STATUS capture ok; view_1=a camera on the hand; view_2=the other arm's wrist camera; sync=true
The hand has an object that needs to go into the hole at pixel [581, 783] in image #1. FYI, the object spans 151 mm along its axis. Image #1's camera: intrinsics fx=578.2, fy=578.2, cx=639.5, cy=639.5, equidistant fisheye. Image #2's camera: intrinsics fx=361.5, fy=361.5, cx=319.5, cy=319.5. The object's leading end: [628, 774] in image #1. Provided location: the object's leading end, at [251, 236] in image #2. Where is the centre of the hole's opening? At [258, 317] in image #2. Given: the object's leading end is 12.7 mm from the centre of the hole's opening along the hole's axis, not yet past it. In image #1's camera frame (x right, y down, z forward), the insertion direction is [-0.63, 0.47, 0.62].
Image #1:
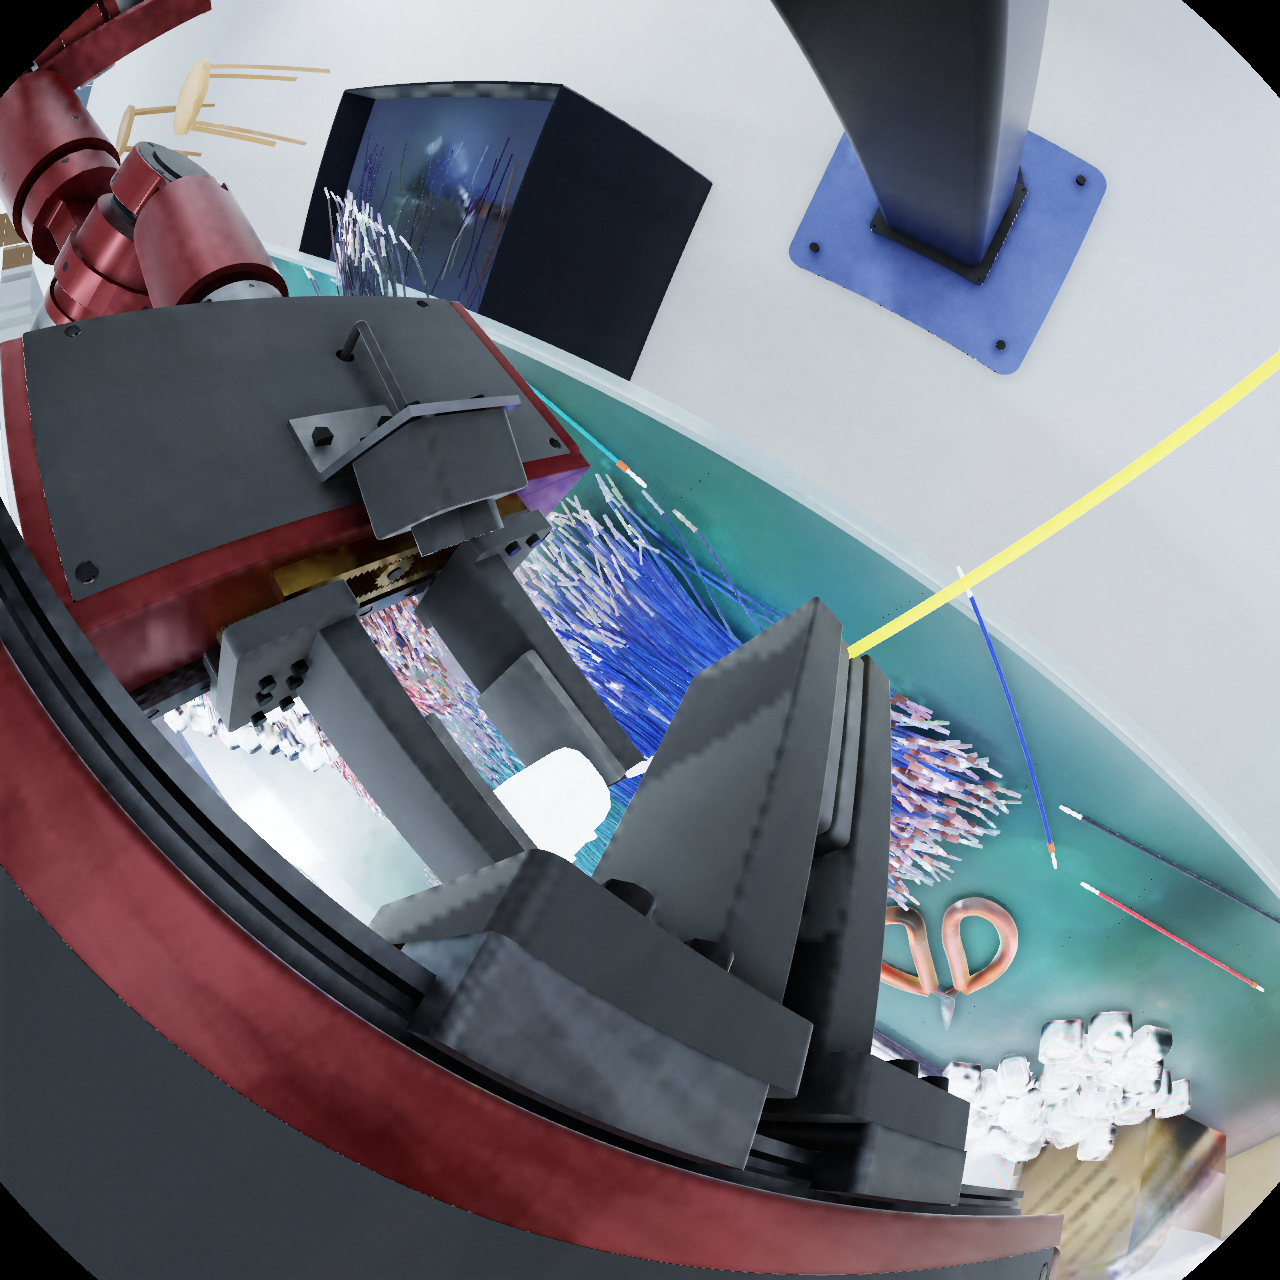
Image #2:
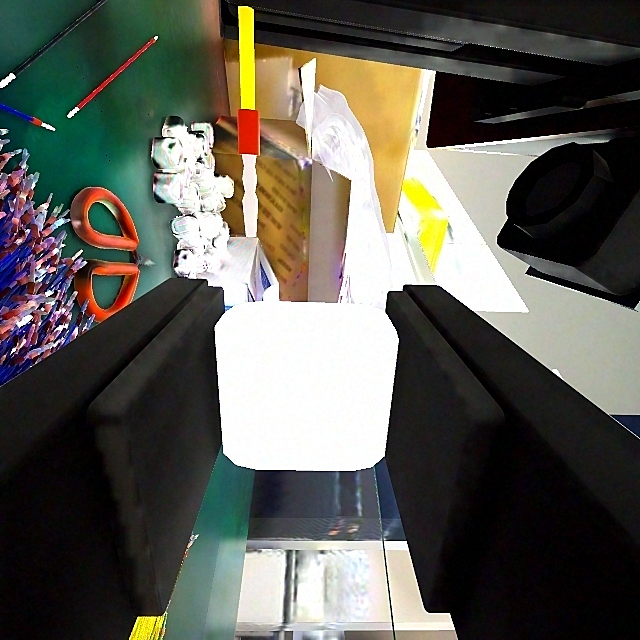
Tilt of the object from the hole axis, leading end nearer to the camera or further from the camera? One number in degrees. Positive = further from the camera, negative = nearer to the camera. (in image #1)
1

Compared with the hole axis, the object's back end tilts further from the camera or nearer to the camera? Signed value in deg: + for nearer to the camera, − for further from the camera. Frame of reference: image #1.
1

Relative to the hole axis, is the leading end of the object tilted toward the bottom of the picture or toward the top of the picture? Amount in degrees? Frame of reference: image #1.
Down, 1°

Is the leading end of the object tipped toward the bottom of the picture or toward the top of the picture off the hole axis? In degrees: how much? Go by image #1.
Down, 1°

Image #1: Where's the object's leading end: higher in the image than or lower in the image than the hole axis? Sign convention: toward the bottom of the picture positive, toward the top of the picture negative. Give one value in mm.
2.7

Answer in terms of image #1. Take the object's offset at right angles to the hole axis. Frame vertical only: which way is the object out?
Toward the bottom

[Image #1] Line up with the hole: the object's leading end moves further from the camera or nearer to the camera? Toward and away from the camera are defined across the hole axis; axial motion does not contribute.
Nearer

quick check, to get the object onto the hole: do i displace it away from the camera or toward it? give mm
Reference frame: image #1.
toward the camera, 2.1 mm
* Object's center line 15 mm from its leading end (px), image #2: [248, 131]
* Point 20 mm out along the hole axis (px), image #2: [255, 188]
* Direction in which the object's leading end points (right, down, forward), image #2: [-0.05, 0.93, 0.37]
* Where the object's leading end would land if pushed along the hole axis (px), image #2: [253, 311]
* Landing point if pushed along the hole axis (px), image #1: [593, 791]

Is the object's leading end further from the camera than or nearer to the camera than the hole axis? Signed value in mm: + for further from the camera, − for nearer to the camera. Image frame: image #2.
3.3

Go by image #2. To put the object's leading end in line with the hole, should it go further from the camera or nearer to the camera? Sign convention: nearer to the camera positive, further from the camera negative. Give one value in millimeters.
3.3

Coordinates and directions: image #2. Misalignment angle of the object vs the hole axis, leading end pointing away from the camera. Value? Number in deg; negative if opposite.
1

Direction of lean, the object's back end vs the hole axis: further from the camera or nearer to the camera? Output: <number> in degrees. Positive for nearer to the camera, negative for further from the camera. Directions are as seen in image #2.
1
